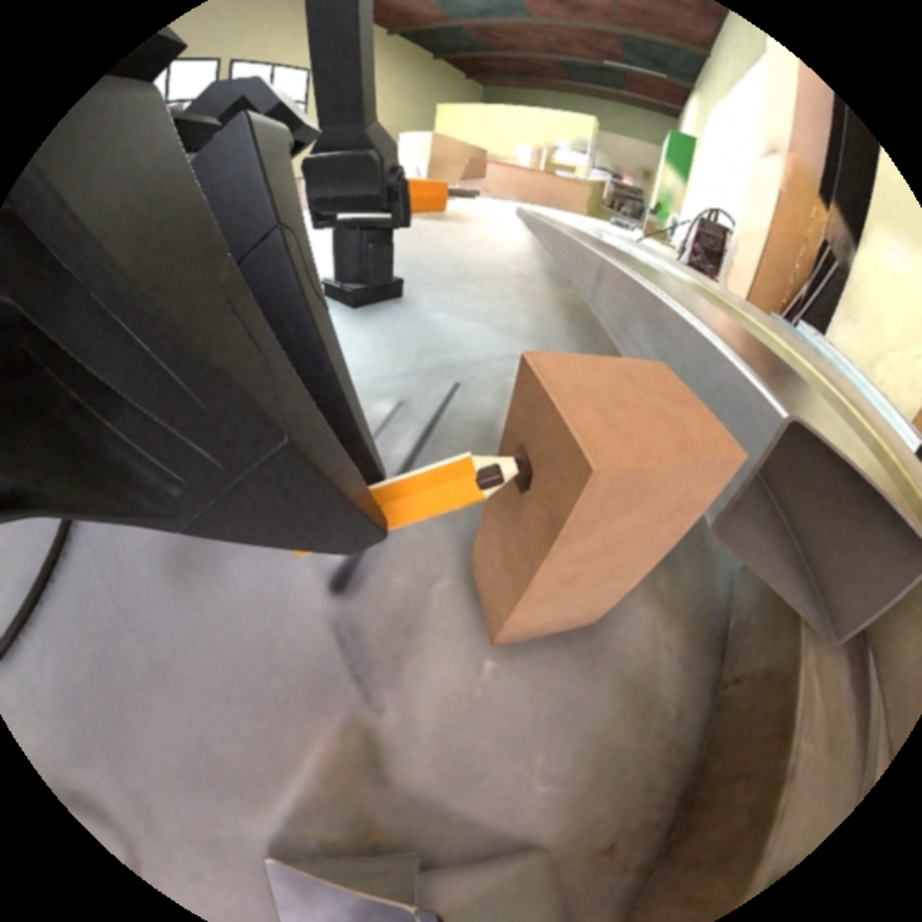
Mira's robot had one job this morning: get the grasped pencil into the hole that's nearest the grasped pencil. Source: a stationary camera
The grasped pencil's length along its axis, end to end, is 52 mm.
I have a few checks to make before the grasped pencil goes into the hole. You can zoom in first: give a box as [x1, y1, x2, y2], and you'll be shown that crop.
[330, 230, 660, 560]
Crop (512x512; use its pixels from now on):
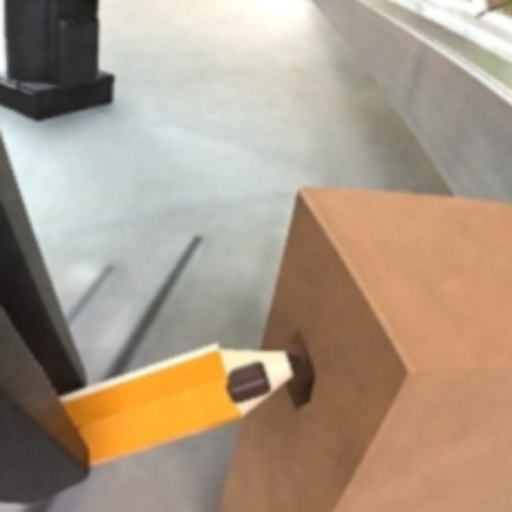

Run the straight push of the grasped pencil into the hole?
Not yet. Tilt the grasped pencil's tail end 14.8° up in the image and 17.7° toward the camera, pivoting on its leading end. Move the grasped pencil 2 mm down in the image and 9 mm away from the camera. Then push it straight in.

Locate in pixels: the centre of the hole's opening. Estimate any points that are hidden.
x=298, y=370

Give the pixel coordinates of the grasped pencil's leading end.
x=307, y=357

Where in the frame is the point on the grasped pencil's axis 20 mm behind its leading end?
x=156, y=408

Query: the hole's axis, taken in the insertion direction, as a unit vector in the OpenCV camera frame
[0.98, -0.06, 0.21]

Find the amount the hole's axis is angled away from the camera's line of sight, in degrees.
68.5

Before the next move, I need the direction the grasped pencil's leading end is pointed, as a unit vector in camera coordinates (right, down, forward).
[0.94, -0.32, -0.09]

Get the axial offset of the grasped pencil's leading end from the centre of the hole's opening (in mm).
2

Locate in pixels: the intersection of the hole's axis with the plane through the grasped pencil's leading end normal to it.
x=283, y=371

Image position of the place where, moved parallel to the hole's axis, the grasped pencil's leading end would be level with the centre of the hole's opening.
x=323, y=356
